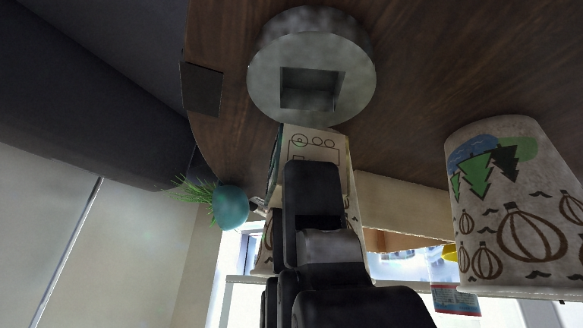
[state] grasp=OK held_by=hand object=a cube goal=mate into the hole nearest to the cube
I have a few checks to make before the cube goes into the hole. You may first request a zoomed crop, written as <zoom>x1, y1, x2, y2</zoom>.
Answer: <zoom>230, 30, 420, 220</zoom>
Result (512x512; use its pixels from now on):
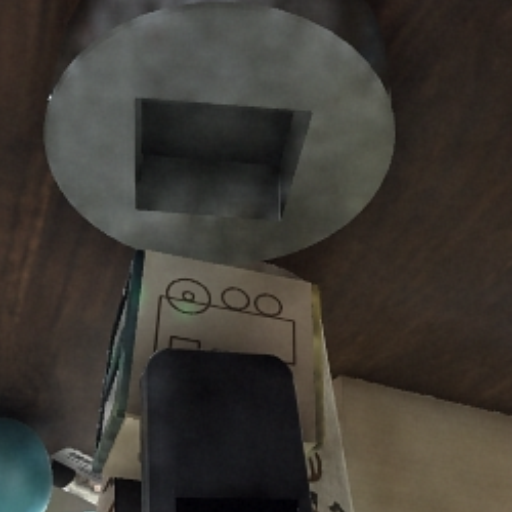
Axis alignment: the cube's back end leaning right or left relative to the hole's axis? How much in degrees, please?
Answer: 1° left
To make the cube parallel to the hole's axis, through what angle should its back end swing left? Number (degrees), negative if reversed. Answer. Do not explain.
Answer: -1
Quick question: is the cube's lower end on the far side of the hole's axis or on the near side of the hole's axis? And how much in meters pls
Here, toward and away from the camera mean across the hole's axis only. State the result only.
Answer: 0.0034 m to the near side
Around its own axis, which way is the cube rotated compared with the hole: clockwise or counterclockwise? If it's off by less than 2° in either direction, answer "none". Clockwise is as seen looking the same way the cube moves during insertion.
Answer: Clockwise
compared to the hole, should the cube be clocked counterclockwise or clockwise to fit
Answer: counterclockwise
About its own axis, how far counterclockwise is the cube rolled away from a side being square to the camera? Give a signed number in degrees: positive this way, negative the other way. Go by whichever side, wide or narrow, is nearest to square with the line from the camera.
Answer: -14
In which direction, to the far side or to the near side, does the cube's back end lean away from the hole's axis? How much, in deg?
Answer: 1° to the near side
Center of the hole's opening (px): (215, 165)
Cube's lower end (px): (206, 310)
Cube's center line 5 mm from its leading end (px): (204, 333)
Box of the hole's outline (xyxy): [134, 97, 313, 221]
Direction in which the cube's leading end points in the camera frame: [0.08, -0.88, 0.47]
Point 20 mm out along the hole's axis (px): (211, 240)
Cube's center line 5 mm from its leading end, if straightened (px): (205, 334)
